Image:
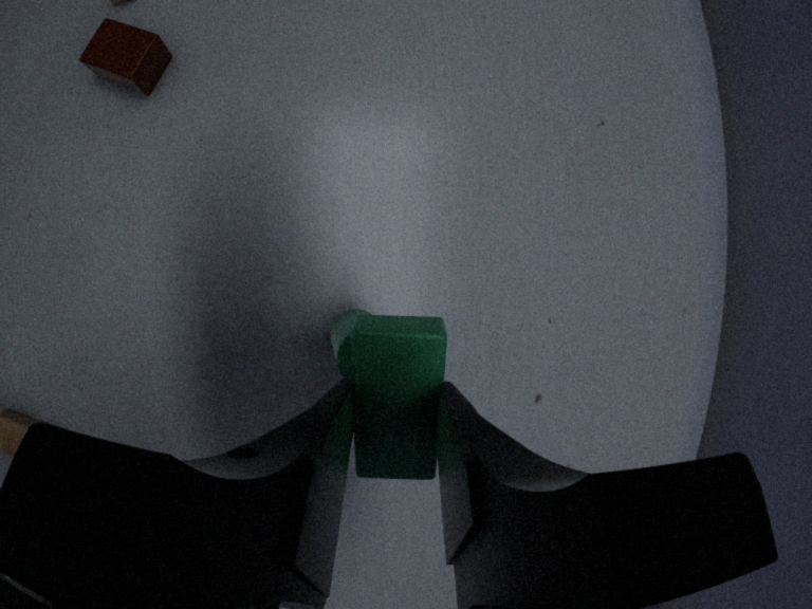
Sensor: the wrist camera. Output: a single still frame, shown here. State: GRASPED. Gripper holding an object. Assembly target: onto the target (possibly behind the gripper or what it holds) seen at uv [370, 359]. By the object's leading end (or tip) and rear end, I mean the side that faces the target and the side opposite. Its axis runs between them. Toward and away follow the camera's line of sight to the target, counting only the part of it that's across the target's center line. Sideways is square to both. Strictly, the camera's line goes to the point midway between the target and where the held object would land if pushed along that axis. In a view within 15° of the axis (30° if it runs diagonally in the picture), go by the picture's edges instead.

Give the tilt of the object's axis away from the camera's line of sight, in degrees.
31 degrees

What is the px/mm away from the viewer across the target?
2.1

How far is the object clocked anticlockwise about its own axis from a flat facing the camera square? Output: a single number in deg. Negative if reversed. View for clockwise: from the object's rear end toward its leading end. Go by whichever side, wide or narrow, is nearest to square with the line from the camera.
+1

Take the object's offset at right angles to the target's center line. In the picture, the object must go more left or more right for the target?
More left

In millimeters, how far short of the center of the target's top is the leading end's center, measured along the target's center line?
39.2 mm

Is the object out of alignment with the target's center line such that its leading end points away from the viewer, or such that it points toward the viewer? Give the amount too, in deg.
Toward, 4 degrees

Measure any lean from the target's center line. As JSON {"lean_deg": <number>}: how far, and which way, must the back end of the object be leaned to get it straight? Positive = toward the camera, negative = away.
{"lean_deg": 4}

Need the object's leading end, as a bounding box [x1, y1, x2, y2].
[356, 312, 444, 454]

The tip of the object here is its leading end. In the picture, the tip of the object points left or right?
right

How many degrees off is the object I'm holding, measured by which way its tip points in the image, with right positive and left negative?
18°

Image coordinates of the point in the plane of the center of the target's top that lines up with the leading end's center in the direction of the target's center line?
[380, 363]

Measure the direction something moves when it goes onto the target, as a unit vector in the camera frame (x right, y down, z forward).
[-0.23, -0.13, 0.97]

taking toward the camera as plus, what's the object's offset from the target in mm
-3.9 mm

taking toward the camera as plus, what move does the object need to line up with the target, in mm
+3.9 mm

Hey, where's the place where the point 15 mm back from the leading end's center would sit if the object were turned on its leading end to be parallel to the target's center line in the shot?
[407, 405]

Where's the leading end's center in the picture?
[398, 390]

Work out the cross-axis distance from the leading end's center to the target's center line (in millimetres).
4.8 mm
